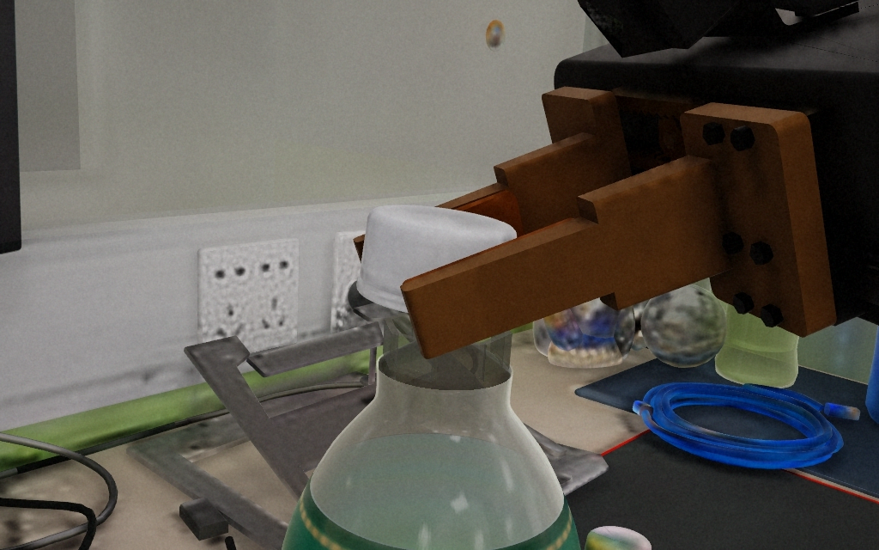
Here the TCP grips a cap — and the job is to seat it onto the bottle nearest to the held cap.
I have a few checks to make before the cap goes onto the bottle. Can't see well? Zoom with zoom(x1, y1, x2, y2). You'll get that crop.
zoom(350, 160, 610, 420)
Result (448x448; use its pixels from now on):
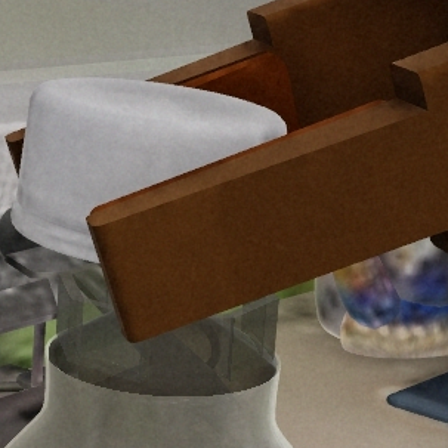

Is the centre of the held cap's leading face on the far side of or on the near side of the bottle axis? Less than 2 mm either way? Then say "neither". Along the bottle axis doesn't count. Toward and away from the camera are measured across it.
far side

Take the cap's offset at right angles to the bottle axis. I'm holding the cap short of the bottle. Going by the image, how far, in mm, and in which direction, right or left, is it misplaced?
3 mm, left

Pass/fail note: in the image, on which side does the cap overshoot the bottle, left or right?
Left
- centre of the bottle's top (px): (167, 285)
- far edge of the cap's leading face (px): (144, 206)
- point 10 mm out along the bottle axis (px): (173, 199)
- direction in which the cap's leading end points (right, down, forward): [-0.13, 0.97, 0.22]
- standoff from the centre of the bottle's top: 4 mm
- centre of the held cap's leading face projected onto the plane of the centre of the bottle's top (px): (139, 271)
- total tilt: 4°
